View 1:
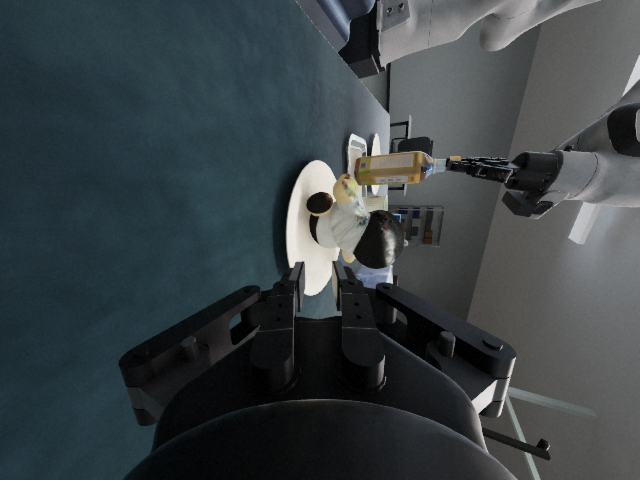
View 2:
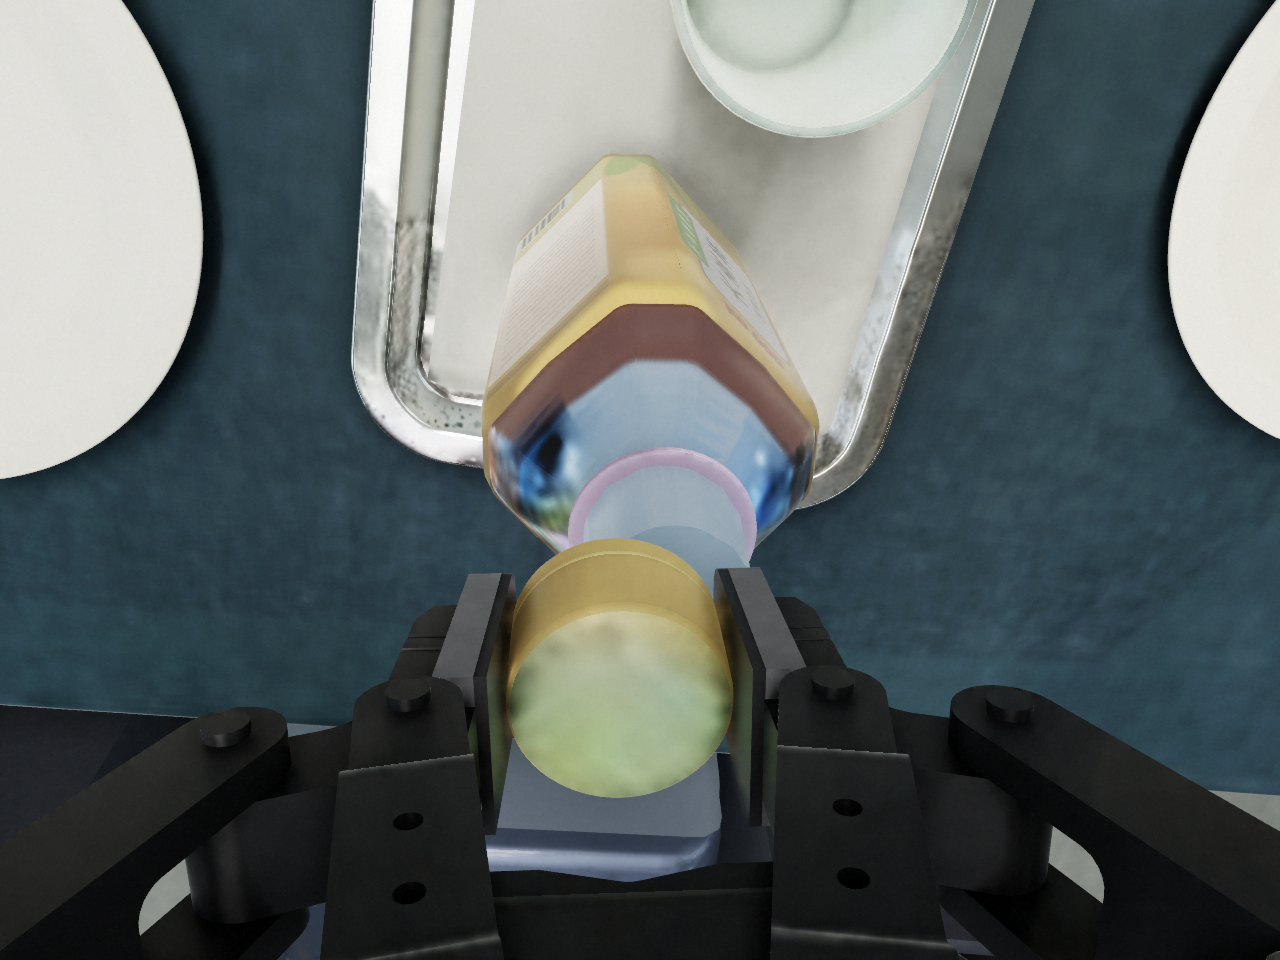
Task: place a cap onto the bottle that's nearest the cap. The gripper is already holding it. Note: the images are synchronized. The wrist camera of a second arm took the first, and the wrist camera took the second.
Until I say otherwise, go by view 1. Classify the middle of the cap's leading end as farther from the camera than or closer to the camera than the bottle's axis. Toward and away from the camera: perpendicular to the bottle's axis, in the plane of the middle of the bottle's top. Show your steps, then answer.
View 1: leading end at (448, 164), bottle at (444, 165)
View 2: leading end at (615, 630), bottle at (671, 597)
Let g be the gap along the axis, d the offset away from view 1's camera, and s the offset downward in view 1
s ≈ -2.4 mm
In view 1 it looks 6.6 mm out along the axis: 0.99 g - 0.11 d = 6.6
In view 2 it looks -9.3 mm across the axis (right is positive): -0.95 d + 0.3 s = -9.3
Solving: g = 7.7 mm, d = 9.0 mm
Answer: Farther

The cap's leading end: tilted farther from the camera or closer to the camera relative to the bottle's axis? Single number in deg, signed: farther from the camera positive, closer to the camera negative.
0

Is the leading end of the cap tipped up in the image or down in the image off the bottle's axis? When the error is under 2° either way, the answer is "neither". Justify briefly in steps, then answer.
Leading end at (448, 164)
10 mm back along its center line: (453, 164)
If it were straight, that would be at (453, 163)
The difference has a component of 0.4 px down in the image
At about 0.47 px/mm, that's 0.4 / 0.47 = 0.9 mm
Its back end leans asin(0.9 / 10) = 5° that way, so its leading end points up in the image
Answer: Up
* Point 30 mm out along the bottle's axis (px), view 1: (460, 164)
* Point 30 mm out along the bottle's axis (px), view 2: (685, 721)
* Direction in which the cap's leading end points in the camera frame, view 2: [-0.05, -0.38, 0.93]
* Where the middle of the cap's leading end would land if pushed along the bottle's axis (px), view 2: (614, 602)
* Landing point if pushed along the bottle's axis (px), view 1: (444, 164)
